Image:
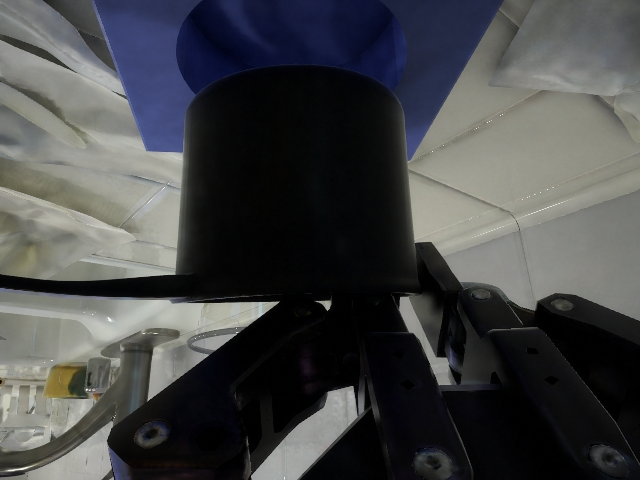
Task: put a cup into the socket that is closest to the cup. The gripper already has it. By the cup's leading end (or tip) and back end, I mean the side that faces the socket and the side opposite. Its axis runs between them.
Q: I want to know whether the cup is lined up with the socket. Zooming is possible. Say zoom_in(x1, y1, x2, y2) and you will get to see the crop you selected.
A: zoom_in(150, 0, 540, 390)
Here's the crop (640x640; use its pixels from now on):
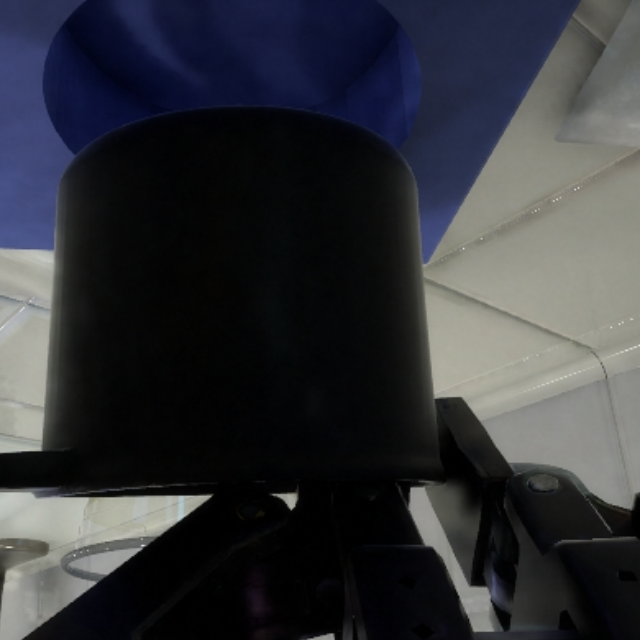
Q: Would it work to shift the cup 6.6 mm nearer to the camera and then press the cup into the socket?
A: No. Swing the cup's back end 12.1° nearer to the camera, pivoting on its leading end. Then make that move, and slide it straight in.
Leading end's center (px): (237, 182)
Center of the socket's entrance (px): (235, 113)
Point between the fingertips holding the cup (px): (409, 442)
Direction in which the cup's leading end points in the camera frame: [-0.04, -0.99, 0.15]
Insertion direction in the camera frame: [-0.03, -0.93, 0.36]
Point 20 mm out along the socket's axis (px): (236, 198)
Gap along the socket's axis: 11.8 mm
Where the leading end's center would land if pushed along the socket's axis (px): (236, 134)
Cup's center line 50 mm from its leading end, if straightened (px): (241, 416)
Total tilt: 12.1°
